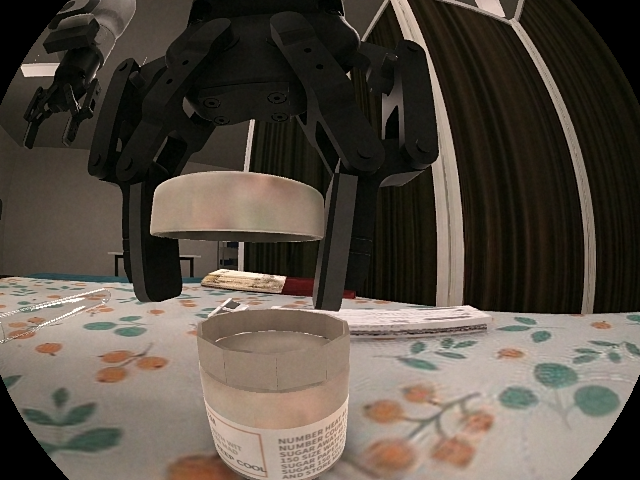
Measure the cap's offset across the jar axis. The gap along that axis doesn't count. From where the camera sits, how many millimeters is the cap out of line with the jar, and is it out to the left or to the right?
11.1 mm, to the left
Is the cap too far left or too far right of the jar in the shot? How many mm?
Left, 11.1 mm
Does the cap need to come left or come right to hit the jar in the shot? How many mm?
Right, 11.1 mm
